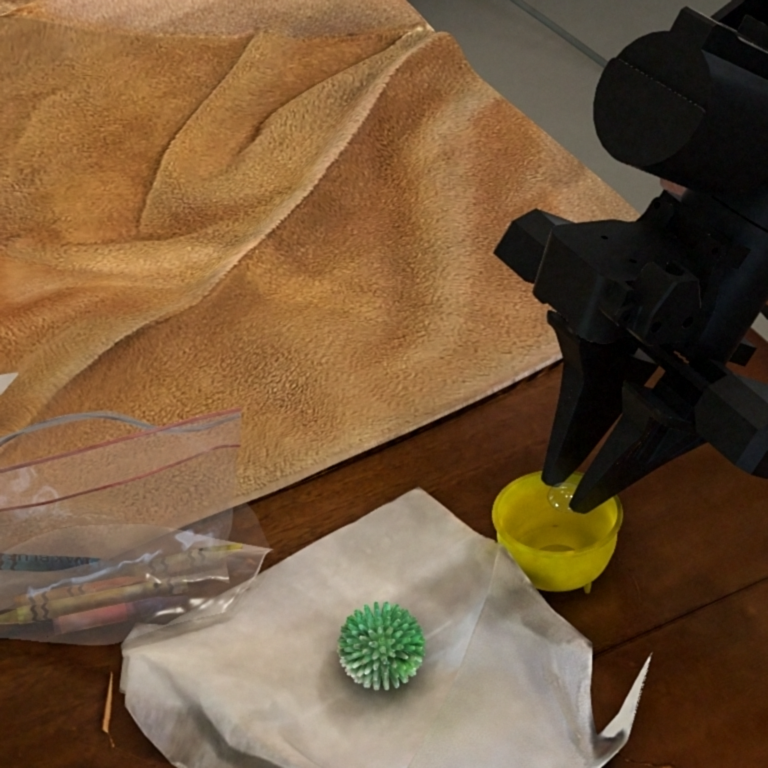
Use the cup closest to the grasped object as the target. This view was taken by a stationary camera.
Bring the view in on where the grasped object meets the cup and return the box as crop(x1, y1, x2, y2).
crop(450, 370, 710, 630)
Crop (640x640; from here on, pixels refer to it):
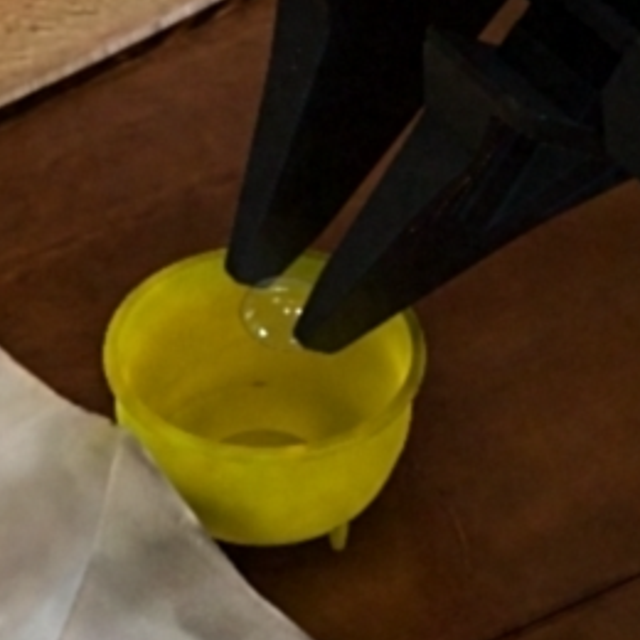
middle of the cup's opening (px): (264, 347)
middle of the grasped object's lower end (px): (286, 327)
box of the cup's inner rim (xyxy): [118, 252, 410, 445]
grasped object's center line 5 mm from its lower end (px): (289, 305)
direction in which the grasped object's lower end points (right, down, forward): [-0.08, 0.84, 0.54]
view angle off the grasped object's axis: 55 degrees
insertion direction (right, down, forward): [0.05, 0.77, 0.63]
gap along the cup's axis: 4 mm
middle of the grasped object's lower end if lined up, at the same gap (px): (263, 332)
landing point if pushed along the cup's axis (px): (286, 342)

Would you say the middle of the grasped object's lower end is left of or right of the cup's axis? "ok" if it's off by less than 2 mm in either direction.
right

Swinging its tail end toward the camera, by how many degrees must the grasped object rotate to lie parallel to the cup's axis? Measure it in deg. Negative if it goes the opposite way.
7

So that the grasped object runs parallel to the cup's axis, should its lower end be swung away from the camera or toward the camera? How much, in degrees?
away, 7 degrees

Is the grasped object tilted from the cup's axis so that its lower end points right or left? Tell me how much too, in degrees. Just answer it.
left, 7 degrees

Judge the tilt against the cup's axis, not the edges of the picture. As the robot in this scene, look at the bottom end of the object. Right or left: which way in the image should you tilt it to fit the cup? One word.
right
